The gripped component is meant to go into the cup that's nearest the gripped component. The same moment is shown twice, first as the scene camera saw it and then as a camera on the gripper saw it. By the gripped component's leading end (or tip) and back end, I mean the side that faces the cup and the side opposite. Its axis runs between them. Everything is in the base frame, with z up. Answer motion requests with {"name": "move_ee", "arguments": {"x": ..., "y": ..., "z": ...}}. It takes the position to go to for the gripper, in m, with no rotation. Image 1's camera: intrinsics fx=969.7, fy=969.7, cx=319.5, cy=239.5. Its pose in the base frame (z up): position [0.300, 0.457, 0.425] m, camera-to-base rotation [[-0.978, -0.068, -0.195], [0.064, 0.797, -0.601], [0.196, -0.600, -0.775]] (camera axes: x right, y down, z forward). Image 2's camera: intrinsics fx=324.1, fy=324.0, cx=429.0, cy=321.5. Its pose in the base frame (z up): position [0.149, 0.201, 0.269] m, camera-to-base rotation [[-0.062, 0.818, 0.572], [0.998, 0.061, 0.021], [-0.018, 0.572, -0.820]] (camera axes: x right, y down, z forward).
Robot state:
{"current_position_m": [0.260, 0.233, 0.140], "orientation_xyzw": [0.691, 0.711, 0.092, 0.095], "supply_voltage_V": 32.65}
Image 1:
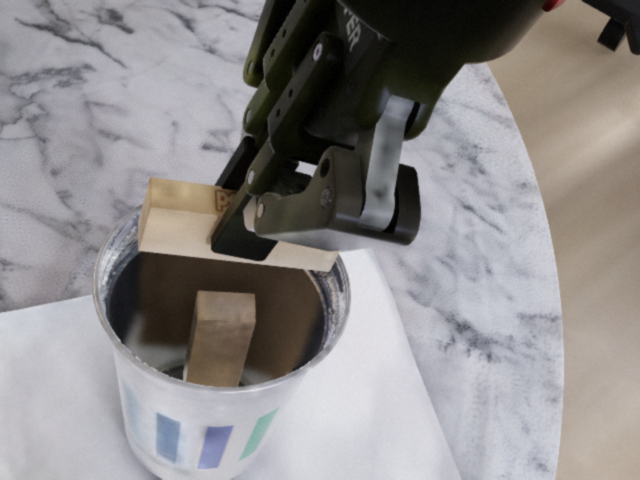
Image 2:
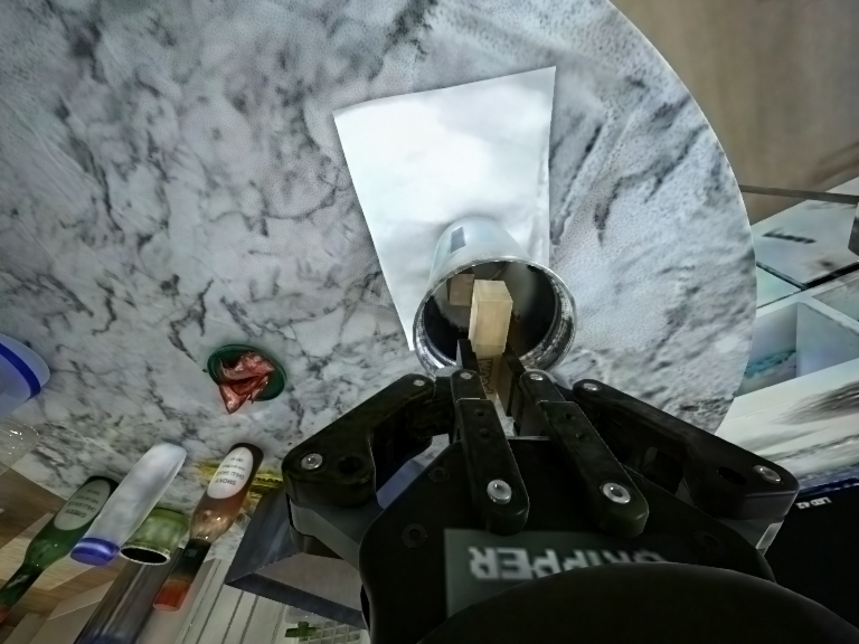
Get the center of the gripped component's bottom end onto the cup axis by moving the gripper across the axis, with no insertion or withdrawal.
{"name": "move_ee", "arguments": {"x": 0.263, "y": 0.242, "z": 0.140}}
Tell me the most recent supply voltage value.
32.65 V
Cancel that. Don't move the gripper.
{"name": "move_ee", "arguments": {"x": 0.260, "y": 0.233, "z": 0.140}}
